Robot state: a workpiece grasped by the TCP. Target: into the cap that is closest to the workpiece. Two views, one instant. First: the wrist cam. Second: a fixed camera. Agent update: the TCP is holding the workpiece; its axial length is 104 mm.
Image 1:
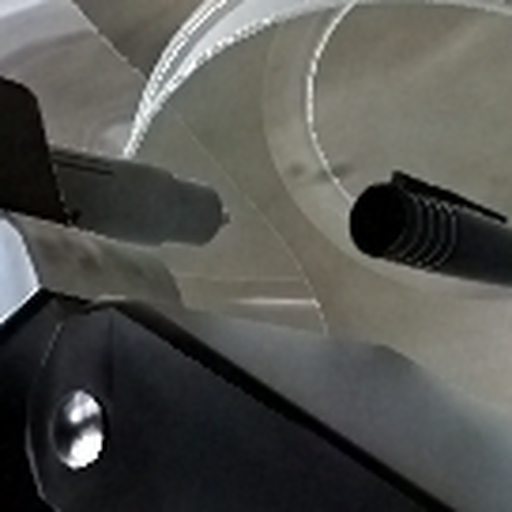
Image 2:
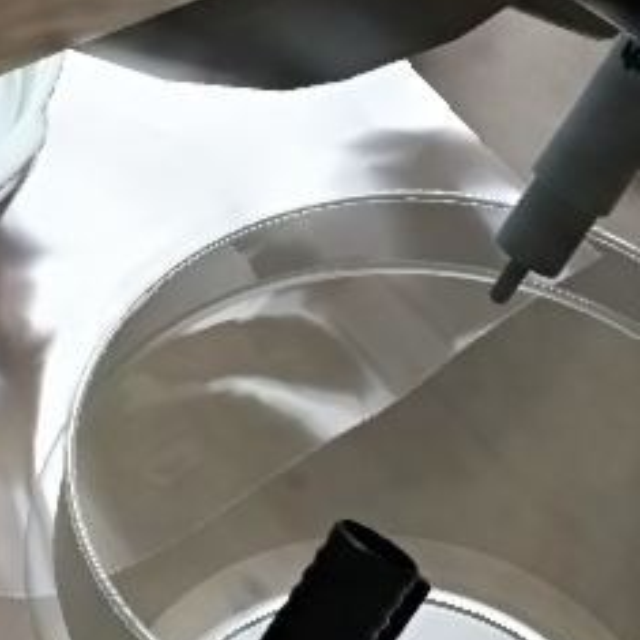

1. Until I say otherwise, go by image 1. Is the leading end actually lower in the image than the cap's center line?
Yes
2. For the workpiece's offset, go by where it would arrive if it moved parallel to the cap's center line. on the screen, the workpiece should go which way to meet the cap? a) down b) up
b
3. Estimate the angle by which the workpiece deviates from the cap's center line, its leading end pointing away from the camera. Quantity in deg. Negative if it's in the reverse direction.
+10
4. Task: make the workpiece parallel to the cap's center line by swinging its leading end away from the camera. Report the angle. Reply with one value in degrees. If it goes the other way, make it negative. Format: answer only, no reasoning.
-10
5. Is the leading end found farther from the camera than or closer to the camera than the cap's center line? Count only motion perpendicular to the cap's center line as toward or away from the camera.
Closer
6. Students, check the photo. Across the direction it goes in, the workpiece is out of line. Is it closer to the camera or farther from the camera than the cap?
Closer
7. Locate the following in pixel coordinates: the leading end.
(227, 219)
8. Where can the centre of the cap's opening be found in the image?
(378, 219)
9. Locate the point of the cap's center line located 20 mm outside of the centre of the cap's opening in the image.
(293, 194)
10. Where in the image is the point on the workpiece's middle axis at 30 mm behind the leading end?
(80, 194)
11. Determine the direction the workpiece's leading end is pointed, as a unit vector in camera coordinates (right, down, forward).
[0.74, 0.15, 0.65]
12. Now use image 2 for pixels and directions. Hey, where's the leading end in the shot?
(494, 302)
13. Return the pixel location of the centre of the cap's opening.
(379, 545)
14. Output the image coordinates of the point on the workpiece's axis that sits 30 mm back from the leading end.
(632, 100)
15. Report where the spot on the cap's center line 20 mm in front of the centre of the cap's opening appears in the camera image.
(466, 414)
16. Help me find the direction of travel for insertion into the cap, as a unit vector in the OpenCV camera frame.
[-0.51, 0.83, 0.25]
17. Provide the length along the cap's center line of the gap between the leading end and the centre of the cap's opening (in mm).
34.2 mm
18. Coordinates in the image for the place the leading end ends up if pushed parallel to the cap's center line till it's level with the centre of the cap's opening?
(343, 531)
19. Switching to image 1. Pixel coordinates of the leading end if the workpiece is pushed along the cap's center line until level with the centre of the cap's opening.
(380, 259)
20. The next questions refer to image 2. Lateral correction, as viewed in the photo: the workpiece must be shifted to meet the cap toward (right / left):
Right
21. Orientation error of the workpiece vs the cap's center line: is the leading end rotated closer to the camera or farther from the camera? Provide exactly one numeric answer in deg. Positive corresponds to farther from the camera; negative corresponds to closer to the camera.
+10
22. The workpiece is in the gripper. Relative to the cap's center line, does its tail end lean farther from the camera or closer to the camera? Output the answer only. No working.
Closer
